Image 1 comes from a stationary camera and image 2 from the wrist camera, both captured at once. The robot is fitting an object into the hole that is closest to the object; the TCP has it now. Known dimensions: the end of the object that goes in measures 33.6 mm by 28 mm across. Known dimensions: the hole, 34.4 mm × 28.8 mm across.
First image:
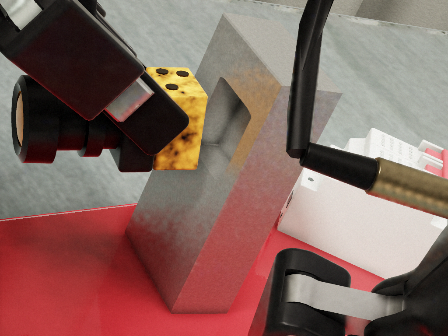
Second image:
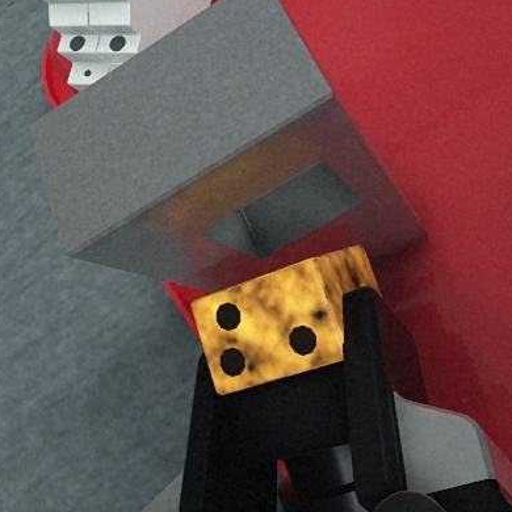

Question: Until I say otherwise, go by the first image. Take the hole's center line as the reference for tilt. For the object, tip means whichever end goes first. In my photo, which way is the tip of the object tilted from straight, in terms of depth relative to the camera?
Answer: Toward the camera
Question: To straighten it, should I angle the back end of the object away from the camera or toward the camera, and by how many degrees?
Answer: Toward the camera, 15 degrees
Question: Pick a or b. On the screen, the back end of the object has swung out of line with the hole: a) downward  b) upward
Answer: a
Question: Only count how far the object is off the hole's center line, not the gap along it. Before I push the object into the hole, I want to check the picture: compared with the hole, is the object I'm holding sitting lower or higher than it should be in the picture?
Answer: higher
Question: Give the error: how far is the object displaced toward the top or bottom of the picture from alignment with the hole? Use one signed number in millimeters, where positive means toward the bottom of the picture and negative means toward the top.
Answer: -3.4 mm
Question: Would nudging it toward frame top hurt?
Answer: Yes
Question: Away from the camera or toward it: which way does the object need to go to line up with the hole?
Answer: toward
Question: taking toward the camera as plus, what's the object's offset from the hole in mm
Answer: -5.3 mm
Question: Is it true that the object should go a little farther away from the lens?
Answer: No
